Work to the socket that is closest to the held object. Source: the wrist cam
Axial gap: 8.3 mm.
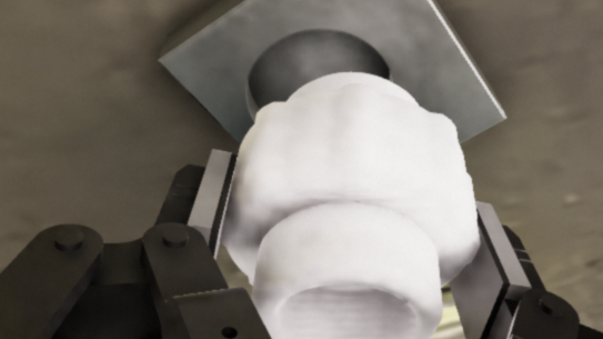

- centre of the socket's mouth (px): (319,95)
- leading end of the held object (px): (351,123)
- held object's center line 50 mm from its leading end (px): (347,267)
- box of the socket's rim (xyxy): [245, 28, 393, 154]
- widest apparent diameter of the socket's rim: 148 px
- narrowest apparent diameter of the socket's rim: 125 px
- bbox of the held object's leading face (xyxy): [283, 69, 420, 170]
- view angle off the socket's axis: 32 degrees
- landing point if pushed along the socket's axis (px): (349,108)
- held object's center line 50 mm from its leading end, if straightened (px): (367,246)
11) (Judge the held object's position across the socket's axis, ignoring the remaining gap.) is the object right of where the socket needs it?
yes
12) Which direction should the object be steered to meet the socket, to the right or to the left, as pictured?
It should be steered to the left.
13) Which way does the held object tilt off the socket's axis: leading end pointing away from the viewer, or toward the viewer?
toward
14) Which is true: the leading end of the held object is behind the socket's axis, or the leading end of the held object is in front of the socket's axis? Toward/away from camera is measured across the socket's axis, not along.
behind
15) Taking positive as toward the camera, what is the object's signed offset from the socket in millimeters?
-6 mm
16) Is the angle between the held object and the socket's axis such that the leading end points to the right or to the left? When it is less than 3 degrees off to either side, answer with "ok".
right
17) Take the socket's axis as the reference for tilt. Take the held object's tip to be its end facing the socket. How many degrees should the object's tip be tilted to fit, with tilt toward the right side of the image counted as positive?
-6°
